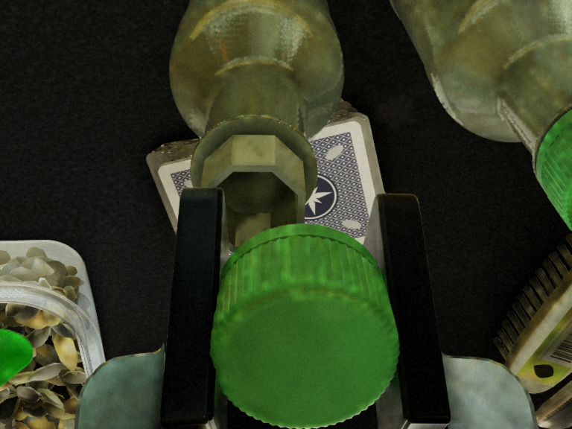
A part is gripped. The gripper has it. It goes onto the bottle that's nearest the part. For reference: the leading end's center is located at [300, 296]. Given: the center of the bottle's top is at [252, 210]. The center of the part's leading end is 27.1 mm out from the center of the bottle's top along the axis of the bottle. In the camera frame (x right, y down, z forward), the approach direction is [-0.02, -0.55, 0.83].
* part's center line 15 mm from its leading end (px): [305, 360]
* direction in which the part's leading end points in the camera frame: [-0.03, -0.47, 0.88]
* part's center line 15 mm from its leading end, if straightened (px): [304, 368]
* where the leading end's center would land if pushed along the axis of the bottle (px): [294, 202]
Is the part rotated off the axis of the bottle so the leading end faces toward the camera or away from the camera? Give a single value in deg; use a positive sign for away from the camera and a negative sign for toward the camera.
+5
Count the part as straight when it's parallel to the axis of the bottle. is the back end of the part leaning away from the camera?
no
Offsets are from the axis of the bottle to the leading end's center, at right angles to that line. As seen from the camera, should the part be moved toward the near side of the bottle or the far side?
far
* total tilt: 5 deg
